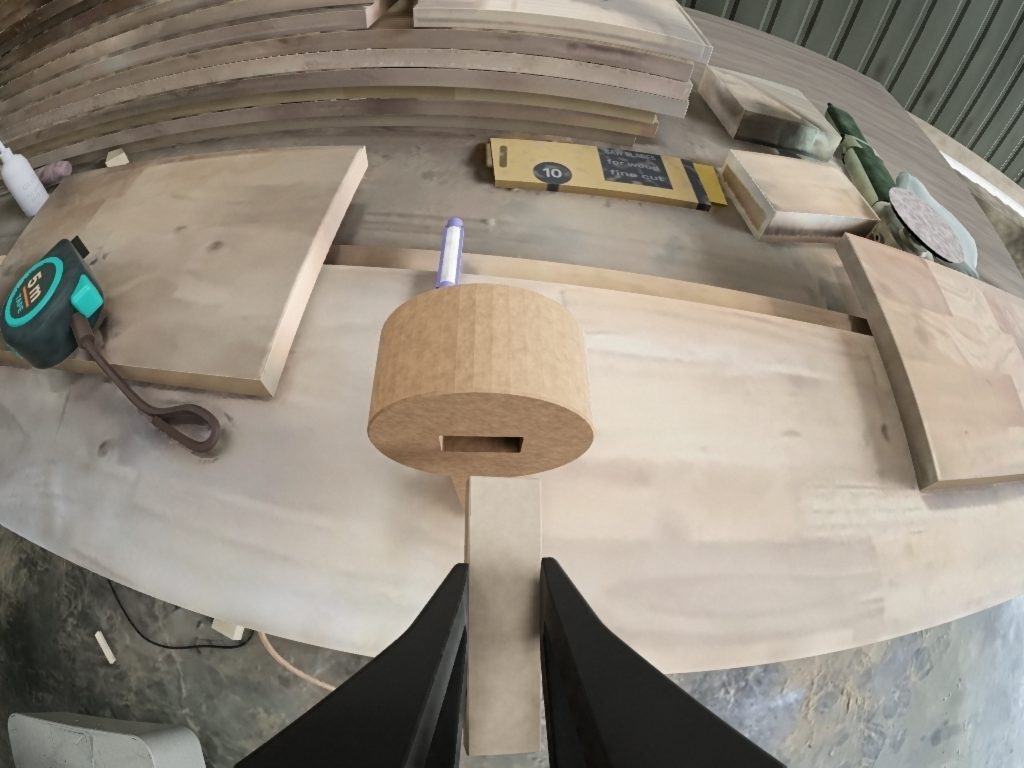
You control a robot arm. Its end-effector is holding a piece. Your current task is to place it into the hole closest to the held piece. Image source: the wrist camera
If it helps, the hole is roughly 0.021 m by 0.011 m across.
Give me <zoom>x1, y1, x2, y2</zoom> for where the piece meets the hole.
<zoom>340, 358, 750, 768</zoom>
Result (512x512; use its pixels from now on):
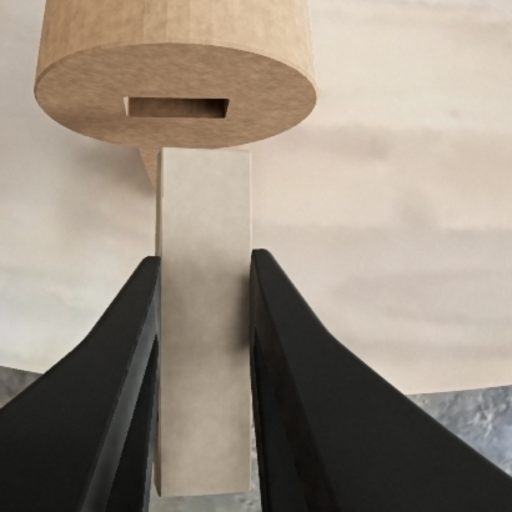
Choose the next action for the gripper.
Tilt the piece's tail end 7.3 degrees closer to the camera, pivoting on its leading end. Turn it 7.9 degrees counterclockwise, as seen from its tail end. Move the piece 5.5 mm left and 1.9 mm closer to the camera. Then push it straight in.
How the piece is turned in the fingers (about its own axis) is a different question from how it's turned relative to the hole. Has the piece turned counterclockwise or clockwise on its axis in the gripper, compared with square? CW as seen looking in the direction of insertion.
clockwise
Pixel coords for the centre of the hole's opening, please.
[176, 108]
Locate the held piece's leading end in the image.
[203, 151]
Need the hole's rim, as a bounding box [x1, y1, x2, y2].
[123, 96, 229, 118]
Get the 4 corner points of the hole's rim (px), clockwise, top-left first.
[123, 96], [229, 98], [225, 118], [127, 116]
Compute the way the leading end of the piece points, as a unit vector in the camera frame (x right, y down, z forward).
[0.00, -0.93, 0.37]
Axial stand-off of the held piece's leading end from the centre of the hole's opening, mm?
8.8 mm
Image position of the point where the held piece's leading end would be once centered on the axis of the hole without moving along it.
[175, 148]
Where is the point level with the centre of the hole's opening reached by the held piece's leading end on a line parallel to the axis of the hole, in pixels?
[203, 111]
